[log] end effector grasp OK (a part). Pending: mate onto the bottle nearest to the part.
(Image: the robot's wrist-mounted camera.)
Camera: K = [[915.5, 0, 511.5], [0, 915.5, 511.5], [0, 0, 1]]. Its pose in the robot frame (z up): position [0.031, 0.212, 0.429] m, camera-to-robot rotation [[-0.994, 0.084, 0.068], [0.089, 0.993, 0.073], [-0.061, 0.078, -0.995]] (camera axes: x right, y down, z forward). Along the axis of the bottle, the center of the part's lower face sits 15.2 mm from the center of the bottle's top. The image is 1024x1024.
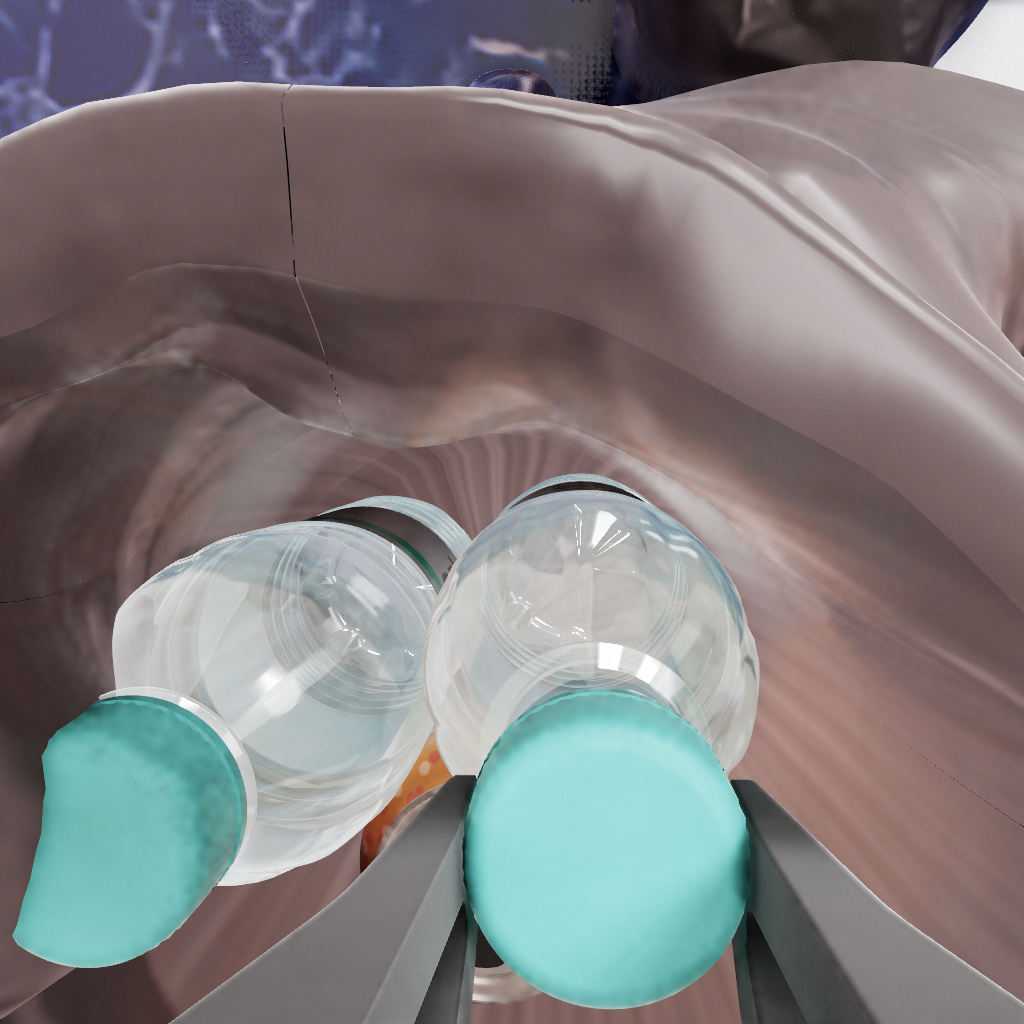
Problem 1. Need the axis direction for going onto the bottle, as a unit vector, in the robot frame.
[0.00, 0.00, -1.00]
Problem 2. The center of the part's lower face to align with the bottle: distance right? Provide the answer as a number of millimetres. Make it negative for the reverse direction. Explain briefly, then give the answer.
Leading end at (601, 817), bottle at (595, 758)
Gap along the axis ≈ 15.2 mm
Pushed straight on, it lands at (597, 772)
Its miss has a component of 1.3 px right
Scale that way ≈ 7.31 px/mm
Offset = 1.3 / 7.31 = 0.2 mm
Final answer: -0.2
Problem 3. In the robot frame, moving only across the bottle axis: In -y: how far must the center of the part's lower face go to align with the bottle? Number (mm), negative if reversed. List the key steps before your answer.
Move right ≈ -0.2 mm, along [-1.00, 0.00, 0.00]
Move away from the camera ≈ -2.0 mm, along [0.00, 1.00, 0.00]
y: -0.2 × 0.0 + -2.0 × 1.0 = -2.0 mm
Final answer: 2.0
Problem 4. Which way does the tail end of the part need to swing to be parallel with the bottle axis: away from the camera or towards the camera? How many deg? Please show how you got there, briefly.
Leading end at (601, 817)
10 mm back along its center line: (604, 847)
If it were straight, that would be at (604, 854)
The difference has a component of 7.6 px towards the camera
At about 8.83 px/mm, that's 7.6 / 8.83 = 0.9 mm
Its tail end leans asin(0.9 / 10) = 5° that way, so its leading end points away from the camera
Final answer: 5° away
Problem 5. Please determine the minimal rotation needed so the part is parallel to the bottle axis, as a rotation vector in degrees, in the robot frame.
[-5, 0, 0]
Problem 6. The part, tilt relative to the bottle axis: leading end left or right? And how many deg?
0°
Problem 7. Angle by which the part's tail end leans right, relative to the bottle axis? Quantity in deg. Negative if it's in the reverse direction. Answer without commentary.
0
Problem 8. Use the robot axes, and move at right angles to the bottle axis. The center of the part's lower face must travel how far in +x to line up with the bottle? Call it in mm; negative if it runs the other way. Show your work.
Move right ≈ -0.2 mm, along [-1.00, 0.00, 0.00]
Move away from the camera ≈ -2.0 mm, along [0.00, 1.00, 0.00]
x: -0.2 × -1.0 + -2.0 × 0.0 = 0.2 mm
Final answer: 0.2
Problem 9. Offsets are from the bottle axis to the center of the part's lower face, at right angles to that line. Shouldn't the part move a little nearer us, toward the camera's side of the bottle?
Yes
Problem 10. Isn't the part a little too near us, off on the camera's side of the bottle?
No
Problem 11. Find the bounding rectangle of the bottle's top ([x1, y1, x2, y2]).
[478, 641, 713, 871]
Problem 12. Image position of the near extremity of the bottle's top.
(585, 642)
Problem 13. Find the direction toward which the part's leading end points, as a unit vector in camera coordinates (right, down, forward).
[0.07, 0.01, 1.00]
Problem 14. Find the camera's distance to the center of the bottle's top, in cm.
13.0 cm
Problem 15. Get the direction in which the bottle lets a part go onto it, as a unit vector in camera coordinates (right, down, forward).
[0.06, -0.08, 1.00]
